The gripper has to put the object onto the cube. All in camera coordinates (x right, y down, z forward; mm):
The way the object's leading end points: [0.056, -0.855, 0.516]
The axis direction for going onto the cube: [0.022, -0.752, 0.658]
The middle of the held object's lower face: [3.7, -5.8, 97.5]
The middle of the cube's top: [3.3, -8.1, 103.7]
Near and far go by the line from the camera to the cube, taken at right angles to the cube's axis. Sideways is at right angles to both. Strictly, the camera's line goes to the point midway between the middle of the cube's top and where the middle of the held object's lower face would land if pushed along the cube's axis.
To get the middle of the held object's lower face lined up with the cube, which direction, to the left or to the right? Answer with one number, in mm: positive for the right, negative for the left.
-0.6
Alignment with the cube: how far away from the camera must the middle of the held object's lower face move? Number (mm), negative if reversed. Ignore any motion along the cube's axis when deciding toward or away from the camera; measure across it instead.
3.1
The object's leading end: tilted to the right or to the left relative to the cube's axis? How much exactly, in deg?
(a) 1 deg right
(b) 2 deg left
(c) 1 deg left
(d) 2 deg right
d
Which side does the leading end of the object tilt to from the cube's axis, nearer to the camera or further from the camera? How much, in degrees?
10 deg nearer
